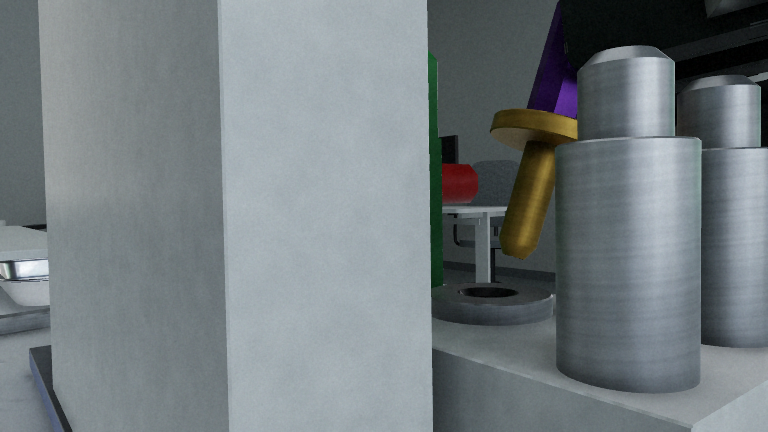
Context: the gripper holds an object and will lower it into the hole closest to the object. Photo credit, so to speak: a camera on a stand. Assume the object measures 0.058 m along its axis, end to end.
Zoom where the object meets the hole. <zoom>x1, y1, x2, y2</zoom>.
<zoom>400, 140, 640, 380</zoom>
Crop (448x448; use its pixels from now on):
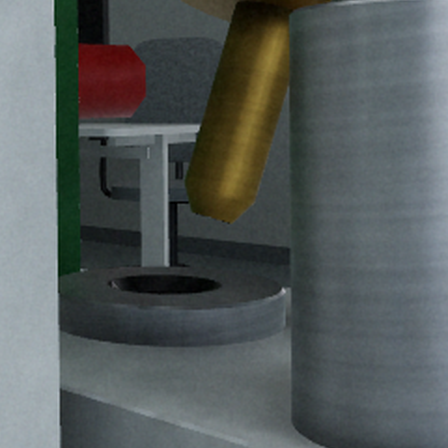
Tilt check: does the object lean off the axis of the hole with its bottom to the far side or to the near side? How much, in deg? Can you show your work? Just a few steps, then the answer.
If it were straight, the object would be seen about 84° from end-on
It's seen about 91° from end-on
Its top leans 91 - 84 = 7° to the far side, so its bottom points to the near side
So: near side, 7°
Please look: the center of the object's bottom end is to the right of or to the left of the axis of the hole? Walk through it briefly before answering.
Bottom at (211,218), hole at (164,284)
Gap along the axis ≈ 7.4 mm
Pushed straight in, it lands at (212,284)
Its miss has a component of 48.3 px right
Scale that way ≈ 9.13 px/mm
Offset = 48.3 / 9.13 = 5.3 mm
So: right
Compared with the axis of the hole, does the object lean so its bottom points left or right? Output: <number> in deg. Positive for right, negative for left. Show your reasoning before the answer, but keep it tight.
Bottom at (211,218)
20 mm back along its center line: (261,46)
If it were straight, that would be at (210,38)
The difference has a component of 52.3 px right
At about 9.28 px/mm, that's 52.3 / 9.28 = 5.6 mm
Its top leans asin(5.6 / 20) = 16° that way, so its bottom points left
So: -16
